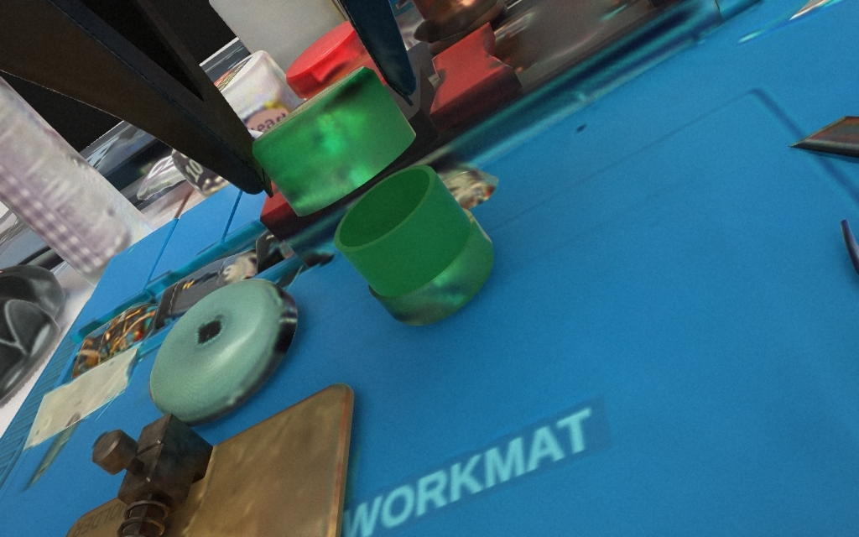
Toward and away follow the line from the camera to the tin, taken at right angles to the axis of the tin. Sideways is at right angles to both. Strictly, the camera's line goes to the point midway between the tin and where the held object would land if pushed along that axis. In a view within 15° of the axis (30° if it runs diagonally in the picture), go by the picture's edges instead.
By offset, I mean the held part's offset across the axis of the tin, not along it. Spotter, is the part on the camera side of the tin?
No

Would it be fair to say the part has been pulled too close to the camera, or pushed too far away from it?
pushed

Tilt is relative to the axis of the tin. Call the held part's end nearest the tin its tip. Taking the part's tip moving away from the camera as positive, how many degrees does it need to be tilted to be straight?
10°

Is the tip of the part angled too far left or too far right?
Too far left

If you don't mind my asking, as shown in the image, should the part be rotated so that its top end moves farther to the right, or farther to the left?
Its top end should move 4° farther to the left.
